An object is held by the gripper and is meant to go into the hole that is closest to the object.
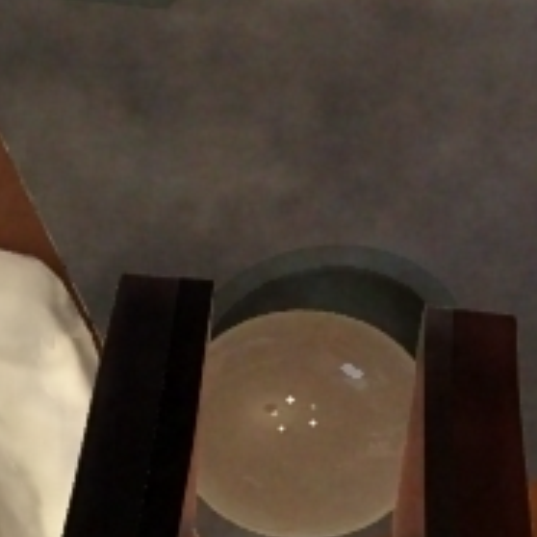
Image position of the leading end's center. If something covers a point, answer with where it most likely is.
(305, 389)
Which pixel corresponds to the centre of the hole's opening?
(322, 373)
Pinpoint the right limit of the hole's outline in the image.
(446, 341)
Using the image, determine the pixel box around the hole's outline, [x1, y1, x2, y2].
[197, 266, 446, 474]
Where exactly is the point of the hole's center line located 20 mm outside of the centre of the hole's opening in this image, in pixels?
(361, 523)
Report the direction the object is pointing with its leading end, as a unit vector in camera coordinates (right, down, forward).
[0.05, -0.51, 0.86]
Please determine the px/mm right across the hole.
11.7
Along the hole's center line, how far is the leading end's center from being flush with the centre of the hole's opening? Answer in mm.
14.2 mm
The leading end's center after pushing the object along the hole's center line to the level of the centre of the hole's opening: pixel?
(281, 290)
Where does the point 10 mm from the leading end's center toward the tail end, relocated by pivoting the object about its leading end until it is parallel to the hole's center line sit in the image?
(325, 469)
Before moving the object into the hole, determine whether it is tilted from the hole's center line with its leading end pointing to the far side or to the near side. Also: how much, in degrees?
4° to the near side
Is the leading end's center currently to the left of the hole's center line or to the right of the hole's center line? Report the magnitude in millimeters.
1.7 mm left
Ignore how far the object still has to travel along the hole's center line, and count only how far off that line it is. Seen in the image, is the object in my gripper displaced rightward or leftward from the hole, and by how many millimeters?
Leftward, 1.7 mm
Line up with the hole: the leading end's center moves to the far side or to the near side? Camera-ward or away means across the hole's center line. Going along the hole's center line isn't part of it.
Far side
